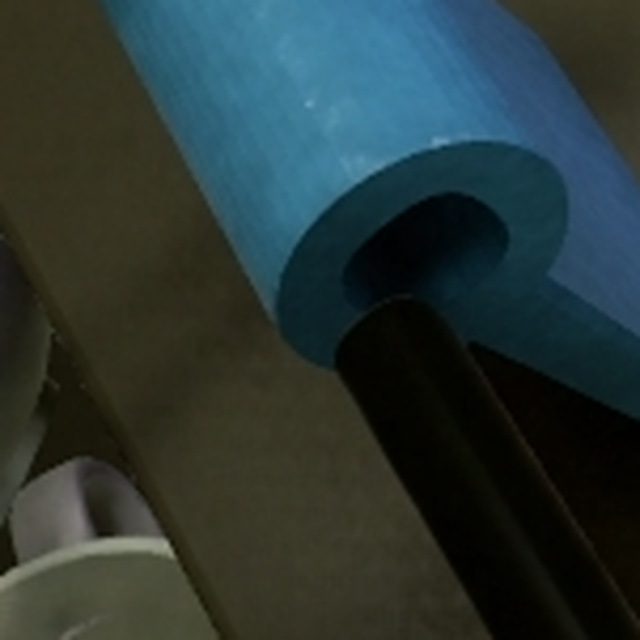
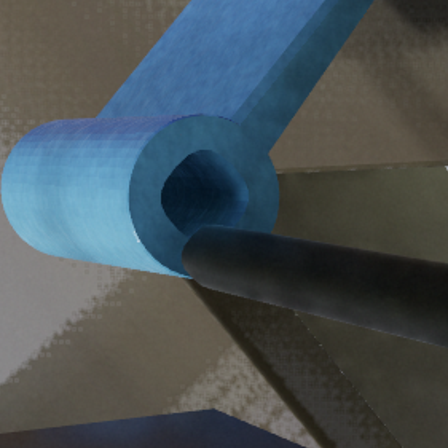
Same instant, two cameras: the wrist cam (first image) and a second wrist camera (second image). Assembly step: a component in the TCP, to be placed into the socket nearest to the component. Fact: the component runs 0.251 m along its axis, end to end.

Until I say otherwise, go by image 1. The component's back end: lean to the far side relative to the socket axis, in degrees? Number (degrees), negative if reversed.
-3
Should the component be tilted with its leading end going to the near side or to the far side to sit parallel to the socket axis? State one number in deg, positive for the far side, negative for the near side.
-3
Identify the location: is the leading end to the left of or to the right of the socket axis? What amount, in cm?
0.5 cm left
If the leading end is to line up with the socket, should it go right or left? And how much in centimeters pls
0.5 cm right
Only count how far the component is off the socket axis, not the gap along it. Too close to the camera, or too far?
Too close.
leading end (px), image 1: (385,333)
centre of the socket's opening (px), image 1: (426,261)
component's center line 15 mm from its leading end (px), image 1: (479,488)
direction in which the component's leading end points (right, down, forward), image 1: [-0.50, -0.64, 0.59]
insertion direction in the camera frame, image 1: [-0.49, -0.68, 0.54]
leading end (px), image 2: (208,255)
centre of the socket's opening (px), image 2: (205,197)
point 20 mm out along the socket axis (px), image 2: (263,200)
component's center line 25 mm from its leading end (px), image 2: (273,269)
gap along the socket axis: 0.9 cm
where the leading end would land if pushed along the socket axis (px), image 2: (184,252)
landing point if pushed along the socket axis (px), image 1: (334,245)
